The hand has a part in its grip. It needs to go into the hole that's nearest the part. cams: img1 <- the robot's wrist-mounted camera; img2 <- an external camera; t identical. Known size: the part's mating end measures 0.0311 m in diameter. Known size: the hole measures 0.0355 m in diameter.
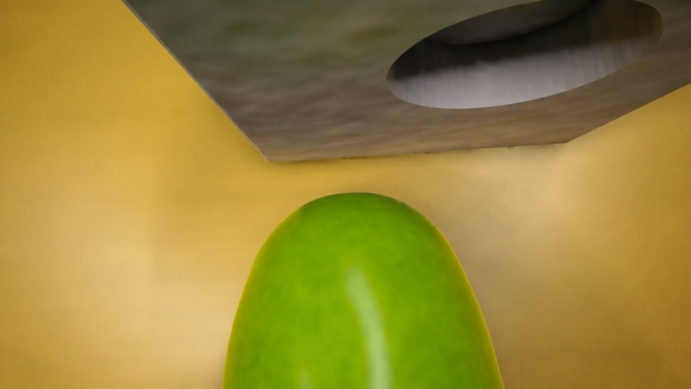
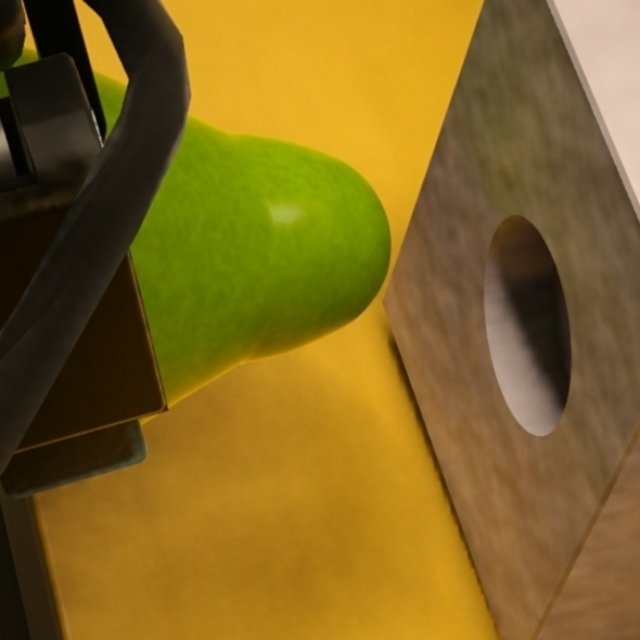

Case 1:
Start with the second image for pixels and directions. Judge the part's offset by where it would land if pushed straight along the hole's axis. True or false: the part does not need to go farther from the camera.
True

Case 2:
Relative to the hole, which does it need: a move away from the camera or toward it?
toward

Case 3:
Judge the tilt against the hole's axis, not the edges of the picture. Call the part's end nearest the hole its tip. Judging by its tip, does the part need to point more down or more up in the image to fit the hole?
up

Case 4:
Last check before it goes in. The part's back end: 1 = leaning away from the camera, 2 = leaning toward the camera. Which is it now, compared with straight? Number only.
2

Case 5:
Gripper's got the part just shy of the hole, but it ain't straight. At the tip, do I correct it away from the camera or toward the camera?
Toward

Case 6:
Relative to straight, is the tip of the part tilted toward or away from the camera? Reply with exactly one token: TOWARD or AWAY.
AWAY

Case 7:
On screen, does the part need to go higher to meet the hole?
No

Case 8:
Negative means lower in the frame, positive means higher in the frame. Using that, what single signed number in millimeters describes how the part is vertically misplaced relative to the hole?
+16.7 mm

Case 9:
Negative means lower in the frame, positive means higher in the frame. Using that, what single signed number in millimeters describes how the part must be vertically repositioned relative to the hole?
-16.7 mm
